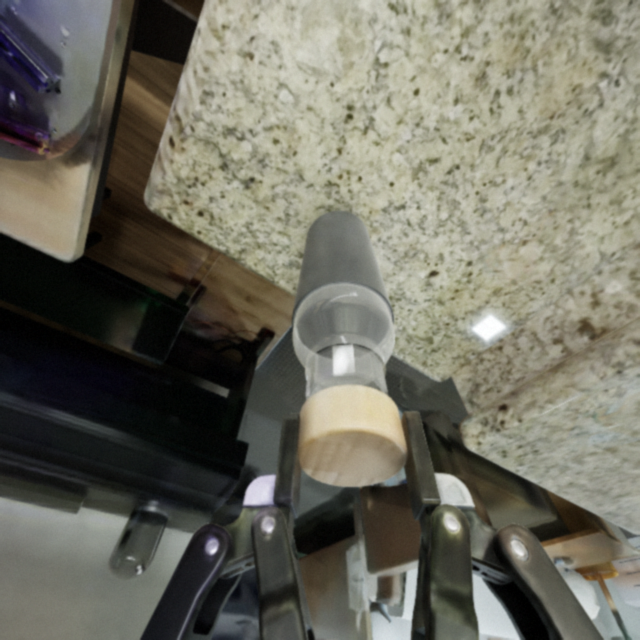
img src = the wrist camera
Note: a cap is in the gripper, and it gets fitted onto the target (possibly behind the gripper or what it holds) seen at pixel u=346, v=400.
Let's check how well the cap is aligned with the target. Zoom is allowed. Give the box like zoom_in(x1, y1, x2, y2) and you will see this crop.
zoom_in(250, 320, 430, 500)
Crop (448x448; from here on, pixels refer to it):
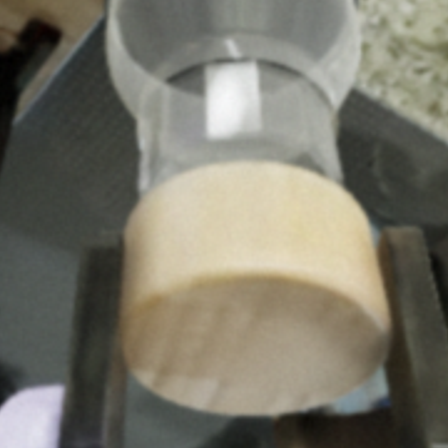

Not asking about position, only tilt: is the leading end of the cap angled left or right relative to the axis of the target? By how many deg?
0.3° left

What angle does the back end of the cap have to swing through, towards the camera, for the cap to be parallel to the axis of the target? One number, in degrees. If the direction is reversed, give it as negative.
-0.7

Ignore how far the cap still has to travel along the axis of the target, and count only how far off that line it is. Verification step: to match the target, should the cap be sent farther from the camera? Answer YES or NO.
NO

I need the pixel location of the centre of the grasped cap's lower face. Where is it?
[245, 241]

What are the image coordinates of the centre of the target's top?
[240, 201]

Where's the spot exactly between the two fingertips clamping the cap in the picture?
[246, 243]

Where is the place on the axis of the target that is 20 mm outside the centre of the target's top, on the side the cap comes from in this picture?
[245, 288]

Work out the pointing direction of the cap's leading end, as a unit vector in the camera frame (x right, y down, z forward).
[0.02, -0.58, 0.81]

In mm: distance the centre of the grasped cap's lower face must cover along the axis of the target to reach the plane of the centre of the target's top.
8.1 mm

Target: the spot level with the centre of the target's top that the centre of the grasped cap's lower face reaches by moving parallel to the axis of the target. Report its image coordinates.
[243, 208]
